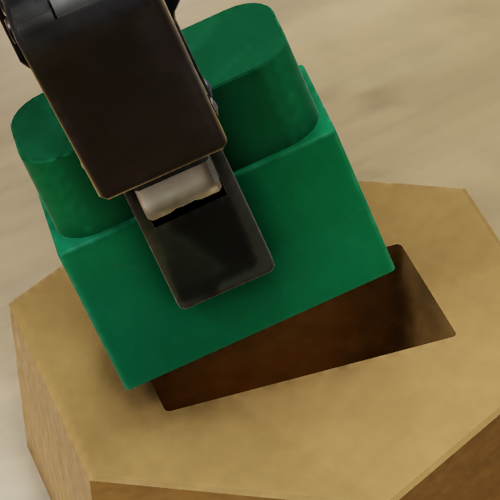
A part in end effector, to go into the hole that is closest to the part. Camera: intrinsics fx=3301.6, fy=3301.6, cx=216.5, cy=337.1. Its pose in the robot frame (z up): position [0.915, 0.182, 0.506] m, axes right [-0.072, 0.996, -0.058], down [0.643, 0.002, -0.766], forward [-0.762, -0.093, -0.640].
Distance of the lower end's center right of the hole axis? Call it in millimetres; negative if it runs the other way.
-8.3
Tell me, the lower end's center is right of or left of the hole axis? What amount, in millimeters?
left, 8.3 mm
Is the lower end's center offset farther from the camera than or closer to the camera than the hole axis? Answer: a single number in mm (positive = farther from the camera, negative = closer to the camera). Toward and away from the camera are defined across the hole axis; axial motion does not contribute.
-4.9
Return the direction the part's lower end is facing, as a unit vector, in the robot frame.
[0.03, 0.31, -0.95]
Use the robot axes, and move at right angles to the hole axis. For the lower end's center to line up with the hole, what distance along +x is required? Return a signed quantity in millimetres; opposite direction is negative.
-5.7
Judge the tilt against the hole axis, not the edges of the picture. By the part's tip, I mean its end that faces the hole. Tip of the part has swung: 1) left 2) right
2
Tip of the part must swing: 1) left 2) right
1
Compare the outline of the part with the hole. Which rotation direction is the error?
Clockwise
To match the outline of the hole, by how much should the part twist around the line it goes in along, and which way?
Anticlockwise, 5.1°.
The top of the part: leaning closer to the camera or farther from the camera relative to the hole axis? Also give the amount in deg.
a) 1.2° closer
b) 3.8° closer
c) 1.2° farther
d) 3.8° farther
d
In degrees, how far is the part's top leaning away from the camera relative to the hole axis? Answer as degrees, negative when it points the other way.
+3.8
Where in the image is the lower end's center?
[245, 294]
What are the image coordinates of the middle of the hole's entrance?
[286, 325]
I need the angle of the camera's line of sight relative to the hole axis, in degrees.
50.3°
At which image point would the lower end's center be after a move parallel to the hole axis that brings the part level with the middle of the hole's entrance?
[249, 342]
